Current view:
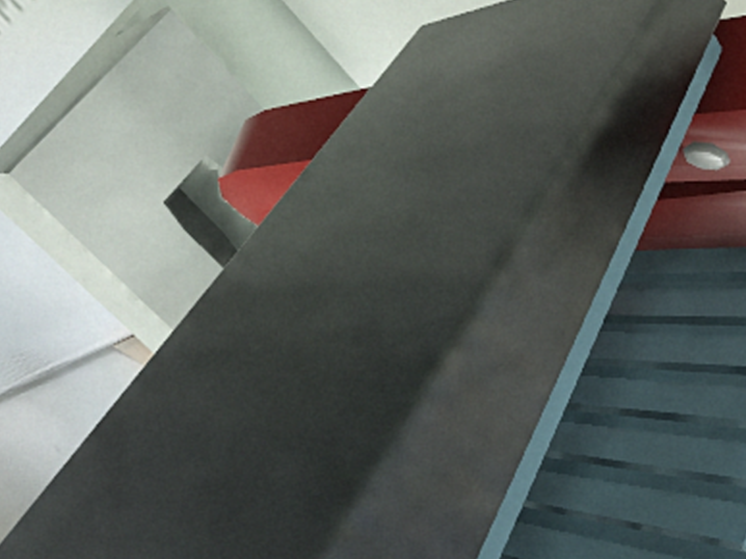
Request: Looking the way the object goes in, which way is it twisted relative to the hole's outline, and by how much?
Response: Counterclockwise, 14°

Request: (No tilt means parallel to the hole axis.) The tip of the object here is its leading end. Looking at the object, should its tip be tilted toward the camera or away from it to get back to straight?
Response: away

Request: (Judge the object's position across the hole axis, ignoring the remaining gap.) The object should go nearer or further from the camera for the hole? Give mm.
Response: Further, 1.9 mm.

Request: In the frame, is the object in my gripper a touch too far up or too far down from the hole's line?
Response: up

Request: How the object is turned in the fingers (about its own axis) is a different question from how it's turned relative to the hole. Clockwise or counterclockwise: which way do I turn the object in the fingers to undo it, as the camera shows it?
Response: clockwise

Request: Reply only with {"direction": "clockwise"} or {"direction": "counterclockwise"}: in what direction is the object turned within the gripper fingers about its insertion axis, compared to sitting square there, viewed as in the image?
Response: {"direction": "counterclockwise"}

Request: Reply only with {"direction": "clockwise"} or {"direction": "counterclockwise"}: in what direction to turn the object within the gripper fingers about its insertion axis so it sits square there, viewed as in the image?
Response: {"direction": "clockwise"}

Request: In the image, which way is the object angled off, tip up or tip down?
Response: Tip down

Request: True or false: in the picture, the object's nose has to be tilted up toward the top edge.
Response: True

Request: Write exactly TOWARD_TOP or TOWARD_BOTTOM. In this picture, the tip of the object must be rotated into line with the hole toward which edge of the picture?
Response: TOWARD_TOP
